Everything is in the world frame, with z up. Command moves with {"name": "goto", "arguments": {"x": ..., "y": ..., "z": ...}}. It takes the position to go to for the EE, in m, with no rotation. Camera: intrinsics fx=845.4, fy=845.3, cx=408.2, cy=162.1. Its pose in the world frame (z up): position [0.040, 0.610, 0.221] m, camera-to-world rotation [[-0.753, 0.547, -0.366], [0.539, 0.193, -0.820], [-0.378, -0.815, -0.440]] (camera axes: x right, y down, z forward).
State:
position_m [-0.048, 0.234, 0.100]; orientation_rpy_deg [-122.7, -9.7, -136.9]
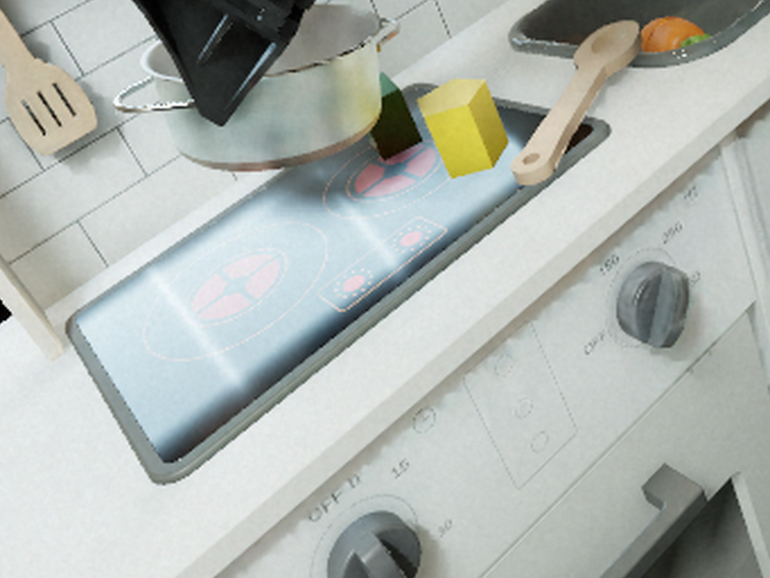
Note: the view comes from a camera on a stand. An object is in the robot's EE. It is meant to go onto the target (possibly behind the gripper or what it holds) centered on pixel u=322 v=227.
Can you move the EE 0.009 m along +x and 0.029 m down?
{"name": "goto", "arguments": {"x": -0.039, "y": 0.234, "z": 0.071}}
